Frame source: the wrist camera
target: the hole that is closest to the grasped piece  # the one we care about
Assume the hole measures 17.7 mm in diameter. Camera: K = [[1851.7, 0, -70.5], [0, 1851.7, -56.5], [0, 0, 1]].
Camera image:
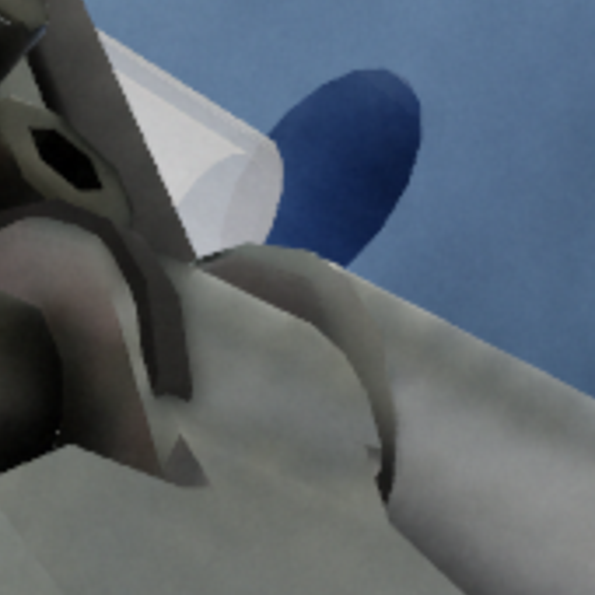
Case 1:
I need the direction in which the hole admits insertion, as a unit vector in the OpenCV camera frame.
[0.77, 0.56, 0.31]
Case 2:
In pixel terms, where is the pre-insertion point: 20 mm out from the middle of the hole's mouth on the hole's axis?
(89, 13)
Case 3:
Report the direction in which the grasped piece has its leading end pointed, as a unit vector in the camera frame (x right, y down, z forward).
[0.81, 0.51, 0.30]
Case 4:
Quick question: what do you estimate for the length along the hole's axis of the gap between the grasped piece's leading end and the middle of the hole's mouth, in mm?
7
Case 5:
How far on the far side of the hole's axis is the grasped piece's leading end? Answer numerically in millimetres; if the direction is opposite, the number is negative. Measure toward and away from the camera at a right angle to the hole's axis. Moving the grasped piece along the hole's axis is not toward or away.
-4
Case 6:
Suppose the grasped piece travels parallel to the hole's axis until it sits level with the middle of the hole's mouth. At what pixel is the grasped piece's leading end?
(290, 282)
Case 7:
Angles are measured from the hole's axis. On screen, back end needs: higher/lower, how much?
Higher, 4°
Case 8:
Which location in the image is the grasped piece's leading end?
(210, 224)
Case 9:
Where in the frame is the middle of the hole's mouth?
(316, 182)
